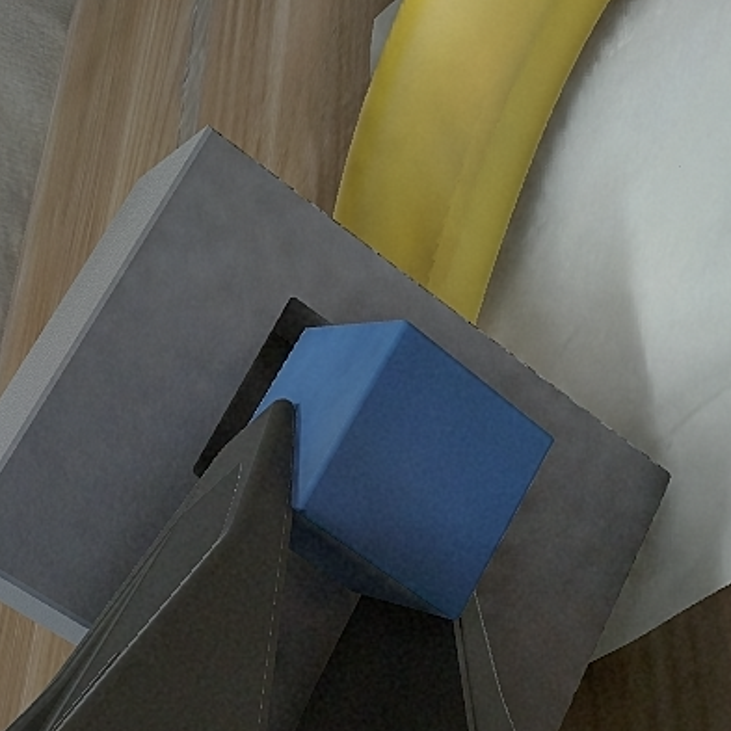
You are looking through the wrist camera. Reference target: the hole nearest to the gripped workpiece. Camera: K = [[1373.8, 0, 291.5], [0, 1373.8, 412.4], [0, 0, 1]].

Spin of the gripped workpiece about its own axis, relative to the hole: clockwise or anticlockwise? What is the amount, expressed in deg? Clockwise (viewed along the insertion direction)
0 deg
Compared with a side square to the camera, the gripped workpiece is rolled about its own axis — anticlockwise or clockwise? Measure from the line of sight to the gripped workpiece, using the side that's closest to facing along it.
Clockwise
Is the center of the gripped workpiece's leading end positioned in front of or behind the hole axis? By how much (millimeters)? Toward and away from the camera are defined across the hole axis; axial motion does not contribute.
1.0 mm in front
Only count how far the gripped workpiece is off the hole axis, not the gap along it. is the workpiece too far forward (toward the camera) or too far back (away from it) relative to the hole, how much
too far forward, 1.0 mm
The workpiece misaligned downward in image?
Yes
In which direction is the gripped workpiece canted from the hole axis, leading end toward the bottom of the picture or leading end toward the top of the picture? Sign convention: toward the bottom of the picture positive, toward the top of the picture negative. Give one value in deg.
-6
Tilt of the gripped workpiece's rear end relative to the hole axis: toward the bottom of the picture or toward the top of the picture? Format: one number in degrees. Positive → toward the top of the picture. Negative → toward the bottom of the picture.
-6
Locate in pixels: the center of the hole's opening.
x=325, y=438
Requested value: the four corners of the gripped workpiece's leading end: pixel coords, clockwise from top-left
x=305, y=325, x=443, y=431, x=353, y=593, x=205, y=493
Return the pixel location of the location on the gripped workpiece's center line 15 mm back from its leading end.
x=386, y=467
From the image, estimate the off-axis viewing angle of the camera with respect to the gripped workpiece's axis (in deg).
28
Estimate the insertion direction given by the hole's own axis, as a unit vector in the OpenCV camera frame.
[-0.41, 0.09, 0.91]
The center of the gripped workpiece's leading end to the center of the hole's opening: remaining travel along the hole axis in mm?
2.2 mm
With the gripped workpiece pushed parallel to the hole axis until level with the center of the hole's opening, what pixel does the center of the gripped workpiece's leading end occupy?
x=322, y=462
